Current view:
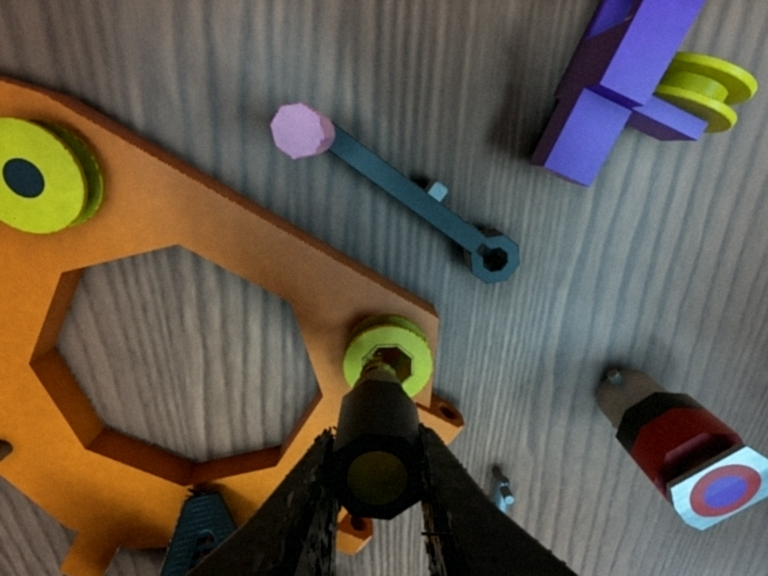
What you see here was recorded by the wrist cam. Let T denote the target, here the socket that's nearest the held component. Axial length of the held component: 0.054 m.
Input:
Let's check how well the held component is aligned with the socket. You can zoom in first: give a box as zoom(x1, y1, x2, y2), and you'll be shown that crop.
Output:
zoom(240, 250, 490, 500)
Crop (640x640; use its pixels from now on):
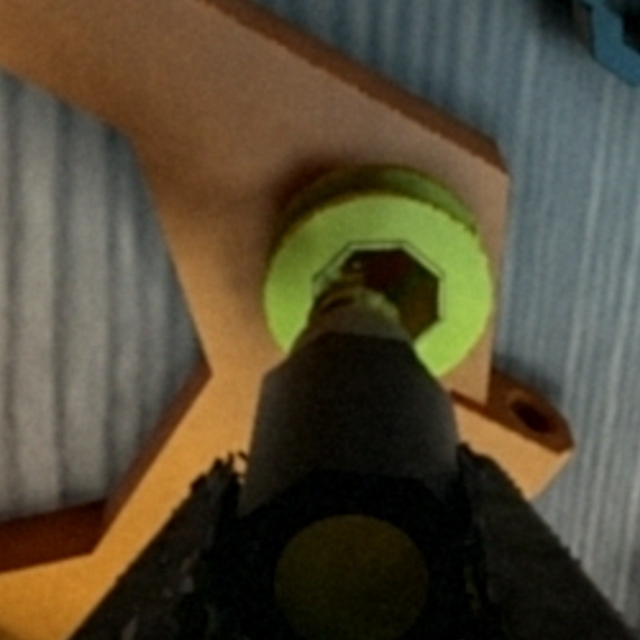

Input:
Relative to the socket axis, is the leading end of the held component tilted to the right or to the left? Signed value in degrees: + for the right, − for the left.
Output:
1

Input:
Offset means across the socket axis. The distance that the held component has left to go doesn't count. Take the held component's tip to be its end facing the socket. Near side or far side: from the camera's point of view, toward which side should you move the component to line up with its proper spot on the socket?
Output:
Far side

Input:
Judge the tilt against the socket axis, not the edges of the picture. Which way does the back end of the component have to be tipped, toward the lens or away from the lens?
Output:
Away from the lens

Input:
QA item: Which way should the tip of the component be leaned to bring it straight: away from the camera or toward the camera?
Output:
The tip should be leaned 9° toward the camera.

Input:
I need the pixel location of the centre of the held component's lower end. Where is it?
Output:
[353, 313]

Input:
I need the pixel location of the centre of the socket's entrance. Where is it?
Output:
[378, 300]

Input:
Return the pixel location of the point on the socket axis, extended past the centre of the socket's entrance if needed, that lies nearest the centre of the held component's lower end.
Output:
[383, 348]

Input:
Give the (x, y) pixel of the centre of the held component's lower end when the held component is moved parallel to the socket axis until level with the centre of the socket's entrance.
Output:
[350, 268]
